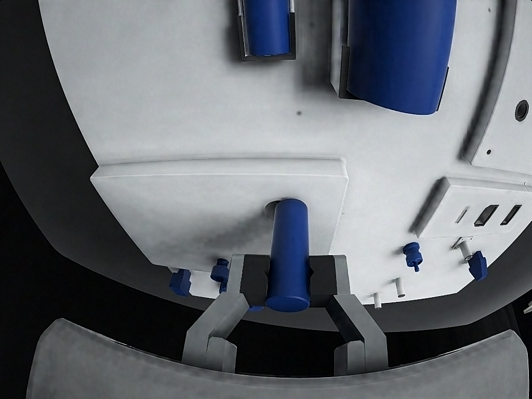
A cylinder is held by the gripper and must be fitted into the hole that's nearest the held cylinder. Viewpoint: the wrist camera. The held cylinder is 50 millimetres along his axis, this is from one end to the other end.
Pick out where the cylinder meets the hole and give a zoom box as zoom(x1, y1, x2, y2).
zoom(230, 180, 400, 350)
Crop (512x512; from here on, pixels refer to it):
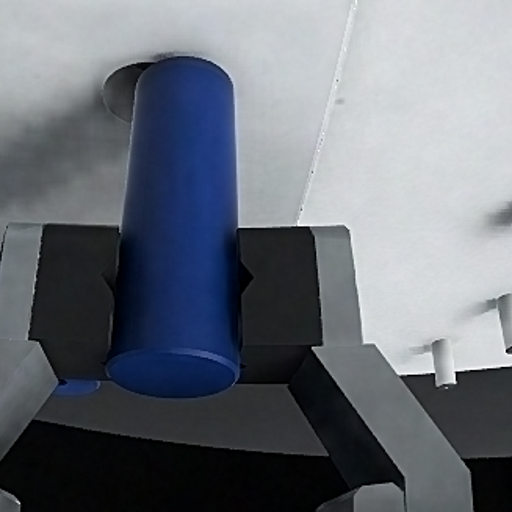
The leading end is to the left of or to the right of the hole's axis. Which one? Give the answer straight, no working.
right
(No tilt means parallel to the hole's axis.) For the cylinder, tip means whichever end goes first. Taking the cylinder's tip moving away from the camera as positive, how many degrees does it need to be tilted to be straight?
-4°
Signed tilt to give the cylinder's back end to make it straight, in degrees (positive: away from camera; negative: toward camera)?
+4°
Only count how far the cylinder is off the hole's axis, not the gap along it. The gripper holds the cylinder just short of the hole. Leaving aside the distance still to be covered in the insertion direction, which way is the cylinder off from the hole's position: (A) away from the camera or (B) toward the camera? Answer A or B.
B
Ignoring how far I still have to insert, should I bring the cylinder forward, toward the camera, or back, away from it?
I should bring it back.
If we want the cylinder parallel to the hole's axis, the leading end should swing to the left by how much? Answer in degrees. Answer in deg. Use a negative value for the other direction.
0
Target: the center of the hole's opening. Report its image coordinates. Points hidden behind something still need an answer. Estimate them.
(151, 97)
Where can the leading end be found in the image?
(184, 90)
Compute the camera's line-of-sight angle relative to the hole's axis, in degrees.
49
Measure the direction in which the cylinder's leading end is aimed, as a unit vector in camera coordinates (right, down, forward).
[0.10, -0.67, 0.74]
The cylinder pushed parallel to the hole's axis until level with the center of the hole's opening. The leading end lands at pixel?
(185, 82)
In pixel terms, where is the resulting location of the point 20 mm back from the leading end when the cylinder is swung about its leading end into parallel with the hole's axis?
(181, 191)
